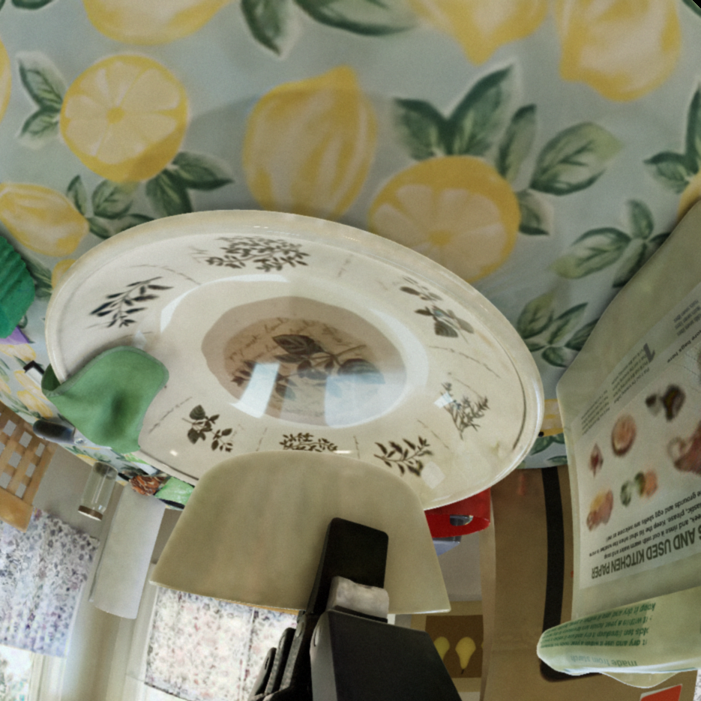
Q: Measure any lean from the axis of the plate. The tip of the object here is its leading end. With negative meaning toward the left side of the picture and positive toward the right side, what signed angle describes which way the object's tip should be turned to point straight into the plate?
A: +3°
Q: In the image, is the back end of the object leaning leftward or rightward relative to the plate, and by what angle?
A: Rightward, 3°
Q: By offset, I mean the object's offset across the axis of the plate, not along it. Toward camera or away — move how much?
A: 32.2 mm away from the camera.
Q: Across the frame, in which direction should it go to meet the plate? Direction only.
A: left
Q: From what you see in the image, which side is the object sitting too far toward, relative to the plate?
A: The right
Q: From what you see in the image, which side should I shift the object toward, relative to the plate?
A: The left
